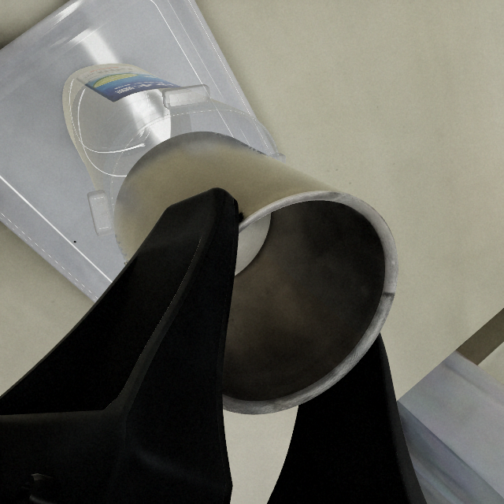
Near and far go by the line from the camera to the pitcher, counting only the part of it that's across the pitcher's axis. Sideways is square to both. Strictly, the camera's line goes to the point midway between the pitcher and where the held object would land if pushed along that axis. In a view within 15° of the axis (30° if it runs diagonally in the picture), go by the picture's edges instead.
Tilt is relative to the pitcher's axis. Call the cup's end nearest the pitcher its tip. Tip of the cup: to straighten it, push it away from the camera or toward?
Toward

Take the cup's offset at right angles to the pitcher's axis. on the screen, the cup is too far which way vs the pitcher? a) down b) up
a

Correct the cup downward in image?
No

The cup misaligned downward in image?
Yes
